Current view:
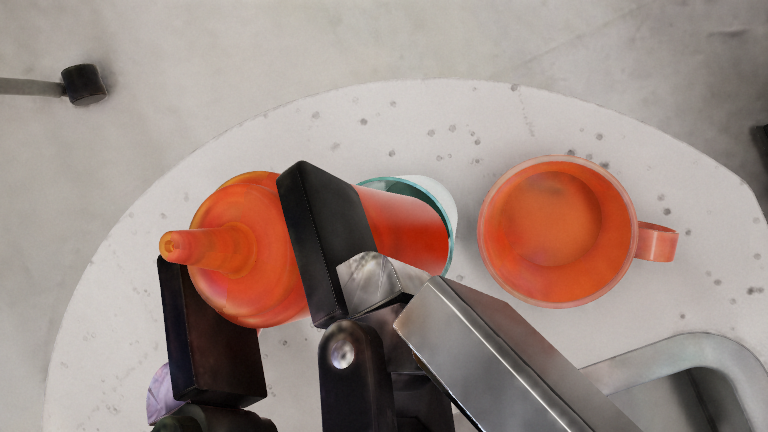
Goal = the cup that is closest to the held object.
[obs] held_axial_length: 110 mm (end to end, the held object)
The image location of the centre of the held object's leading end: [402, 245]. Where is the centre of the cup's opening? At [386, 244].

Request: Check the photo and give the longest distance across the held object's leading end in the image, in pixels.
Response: 99 px
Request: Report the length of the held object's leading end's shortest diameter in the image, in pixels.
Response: 92 px
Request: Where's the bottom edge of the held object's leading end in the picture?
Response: [400, 294]
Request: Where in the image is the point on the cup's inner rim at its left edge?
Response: [323, 241]
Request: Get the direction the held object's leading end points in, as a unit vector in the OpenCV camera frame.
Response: [0.36, -0.02, 0.93]
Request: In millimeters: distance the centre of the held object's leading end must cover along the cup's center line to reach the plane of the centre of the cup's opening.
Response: 6.2 mm
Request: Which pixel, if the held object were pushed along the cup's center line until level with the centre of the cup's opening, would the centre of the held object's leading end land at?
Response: [405, 242]
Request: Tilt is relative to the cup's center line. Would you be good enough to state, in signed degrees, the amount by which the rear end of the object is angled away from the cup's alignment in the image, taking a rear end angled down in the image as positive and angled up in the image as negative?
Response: -6°
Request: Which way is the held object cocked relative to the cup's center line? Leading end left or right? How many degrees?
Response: Right, 9°
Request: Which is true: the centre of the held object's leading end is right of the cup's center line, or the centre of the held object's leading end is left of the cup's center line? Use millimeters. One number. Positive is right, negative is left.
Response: 7.0
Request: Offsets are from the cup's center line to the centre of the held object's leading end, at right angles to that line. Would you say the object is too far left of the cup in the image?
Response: No
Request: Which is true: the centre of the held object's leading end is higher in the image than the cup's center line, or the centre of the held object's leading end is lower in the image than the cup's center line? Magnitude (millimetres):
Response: Higher, 1.0 mm
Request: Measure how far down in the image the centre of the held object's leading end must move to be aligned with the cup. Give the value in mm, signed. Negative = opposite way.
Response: 1.0
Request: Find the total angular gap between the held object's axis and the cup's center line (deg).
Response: 11°
